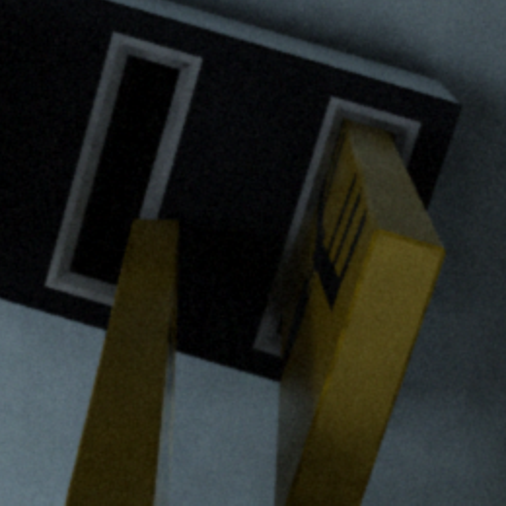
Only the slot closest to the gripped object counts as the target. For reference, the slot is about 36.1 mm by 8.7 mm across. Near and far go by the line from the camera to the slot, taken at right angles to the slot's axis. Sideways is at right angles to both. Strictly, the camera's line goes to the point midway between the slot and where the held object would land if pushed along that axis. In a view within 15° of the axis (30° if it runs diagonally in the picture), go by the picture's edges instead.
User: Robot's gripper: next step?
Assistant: Swing the gripped object's tail end 5° left, pivoting on its leading end. Roll it 14° clockwise, as seen from its tail end. Shift the gripped object 15 mm left and 18 mm to the near side. Then guide it straight in.

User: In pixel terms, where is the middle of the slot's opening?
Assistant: [121, 174]

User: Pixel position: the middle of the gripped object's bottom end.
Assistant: [154, 325]

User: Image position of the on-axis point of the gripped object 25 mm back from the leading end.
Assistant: [145, 390]

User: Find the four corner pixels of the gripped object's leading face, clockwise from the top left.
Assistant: [133, 218], [179, 219], [174, 427], [129, 426]

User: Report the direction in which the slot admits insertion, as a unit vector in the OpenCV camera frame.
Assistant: [0.07, -0.18, 0.98]

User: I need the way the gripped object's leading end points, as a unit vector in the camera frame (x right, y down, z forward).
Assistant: [-0.01, -0.20, 0.98]

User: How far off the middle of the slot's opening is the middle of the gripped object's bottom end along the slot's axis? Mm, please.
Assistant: Unclear when looking along the axis: about 0 to 15 mm. A look from the side would settle it.

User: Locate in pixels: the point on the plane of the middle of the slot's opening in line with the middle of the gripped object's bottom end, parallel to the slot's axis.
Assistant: [155, 321]

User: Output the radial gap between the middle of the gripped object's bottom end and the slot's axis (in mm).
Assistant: 24

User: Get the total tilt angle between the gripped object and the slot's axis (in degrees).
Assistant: 5
